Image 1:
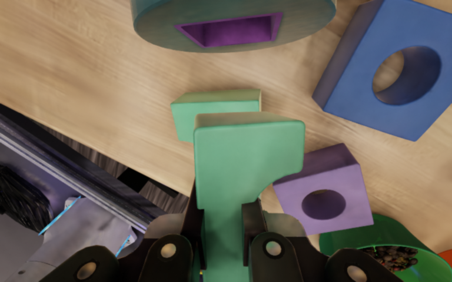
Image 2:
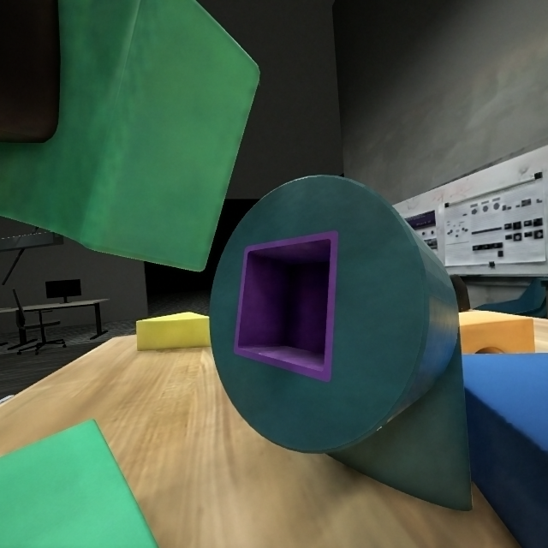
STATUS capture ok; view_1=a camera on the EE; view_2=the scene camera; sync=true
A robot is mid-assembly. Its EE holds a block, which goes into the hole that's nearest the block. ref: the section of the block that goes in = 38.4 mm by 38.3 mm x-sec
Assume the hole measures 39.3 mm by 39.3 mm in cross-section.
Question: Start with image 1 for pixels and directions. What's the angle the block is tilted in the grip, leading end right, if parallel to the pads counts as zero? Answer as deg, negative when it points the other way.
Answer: -1
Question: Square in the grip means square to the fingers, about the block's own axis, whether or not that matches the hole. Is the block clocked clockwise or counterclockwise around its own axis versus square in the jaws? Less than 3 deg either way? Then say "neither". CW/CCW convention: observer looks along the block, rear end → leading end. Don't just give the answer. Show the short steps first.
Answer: Across its leading end, its midline runs from x=193, y=117 to x=282, y=113
Square in the fingers, that would run from x=194, y=116 to x=285, y=113
So it's rolled about 9° clockwise
Final answer: Clockwise
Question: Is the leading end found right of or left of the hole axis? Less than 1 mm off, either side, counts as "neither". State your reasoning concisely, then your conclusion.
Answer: Leading end at x=239, y=115, hole at x=232, y=34
Gap along the axis ≈ 37.4 mm
Pushed straight in, it lands at x=235, y=14
Its miss has a component of 3.5 px right
Scale that way ≈ 2.32 px/mm
Offset = 3.5 / 2.32 = 1.5 mm
Final answer: Right
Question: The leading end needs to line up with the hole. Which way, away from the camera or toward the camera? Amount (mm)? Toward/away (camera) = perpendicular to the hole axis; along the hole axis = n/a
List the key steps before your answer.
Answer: Image 1: leading end at x=239, y=115, hole at x=232, y=34
Image 2: leading end at x=196, y=180, hole at x=278, y=299
Let g be the gap along the axis, d the offset away from image 1's camera, and s the offset to the right in image 1
s ≈ 1.5 mm
In image 1 it looks 29.6 mm out along the axis: 0.97 g + 0.26 d = 29.6
In image 2 it looks -25.6 mm across the axis (down is positive): 1.0 d + 0.05 s = -25.6
Solving: g = 37.4 mm, d = -25.7 mm
Final answer: Away, 25.7 mm
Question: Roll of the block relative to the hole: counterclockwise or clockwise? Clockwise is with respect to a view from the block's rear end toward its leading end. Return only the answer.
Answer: Clockwise
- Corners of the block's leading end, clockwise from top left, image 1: x=194, y=113, x=267, y=110, x=306, y=118, x=192, y=123
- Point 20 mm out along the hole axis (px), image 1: x=234, y=76
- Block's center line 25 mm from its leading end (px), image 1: x=240, y=171
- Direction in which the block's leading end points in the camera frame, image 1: [-0.03, -0.97, -0.23]
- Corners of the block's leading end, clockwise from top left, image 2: x=188, y=120, x=268, y=74, x=208, y=275, x=153, y=244
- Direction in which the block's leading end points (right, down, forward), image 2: [0.70, 0.18, 0.69]
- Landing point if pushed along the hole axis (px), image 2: x=293, y=228
